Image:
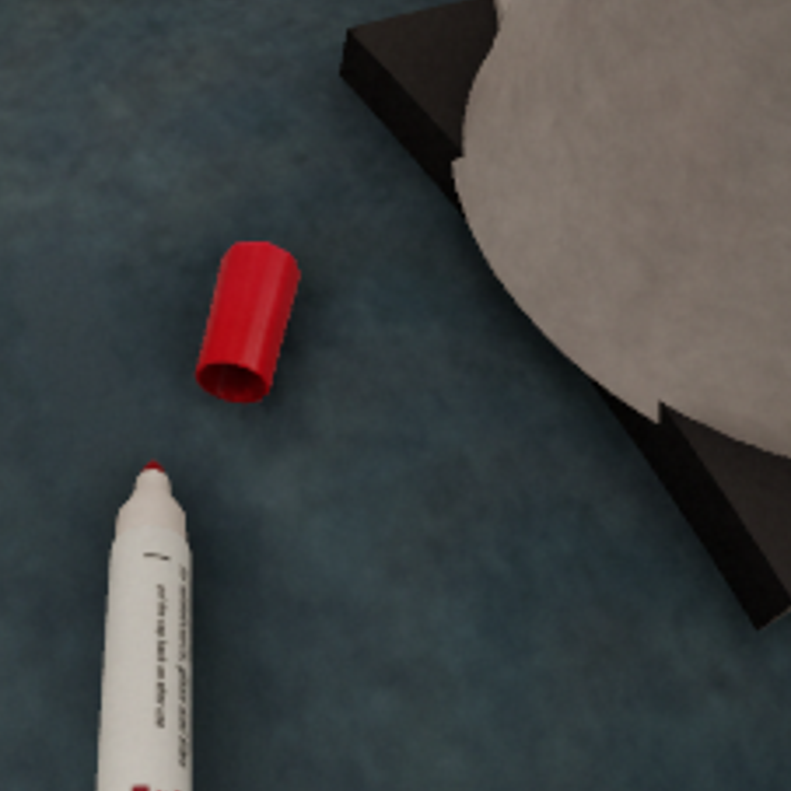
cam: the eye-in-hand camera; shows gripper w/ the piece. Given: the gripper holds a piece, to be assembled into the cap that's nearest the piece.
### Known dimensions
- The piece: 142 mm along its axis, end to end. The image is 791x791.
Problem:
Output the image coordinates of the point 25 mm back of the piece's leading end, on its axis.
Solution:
[150, 549]
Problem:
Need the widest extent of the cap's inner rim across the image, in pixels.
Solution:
67
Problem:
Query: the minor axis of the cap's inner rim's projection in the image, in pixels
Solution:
35
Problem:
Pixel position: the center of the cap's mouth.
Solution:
[232, 382]
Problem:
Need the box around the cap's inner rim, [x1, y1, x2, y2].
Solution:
[199, 363, 264, 401]
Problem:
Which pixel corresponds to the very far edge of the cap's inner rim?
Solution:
[226, 399]
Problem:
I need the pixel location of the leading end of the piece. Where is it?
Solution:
[153, 463]
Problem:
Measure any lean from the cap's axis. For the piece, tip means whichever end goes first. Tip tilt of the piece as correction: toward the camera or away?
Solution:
As correction, the tip should be tilted 23.3° toward the camera.
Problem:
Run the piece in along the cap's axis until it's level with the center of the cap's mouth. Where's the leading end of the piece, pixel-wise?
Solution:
[174, 385]
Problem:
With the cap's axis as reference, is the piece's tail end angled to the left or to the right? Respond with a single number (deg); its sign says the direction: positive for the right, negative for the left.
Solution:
9.1
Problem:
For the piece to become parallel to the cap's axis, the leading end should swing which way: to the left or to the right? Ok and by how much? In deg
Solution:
9.1° right
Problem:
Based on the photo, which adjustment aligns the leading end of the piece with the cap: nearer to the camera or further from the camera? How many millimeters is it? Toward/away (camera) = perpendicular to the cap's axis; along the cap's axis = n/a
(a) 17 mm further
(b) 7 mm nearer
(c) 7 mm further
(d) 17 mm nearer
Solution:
b
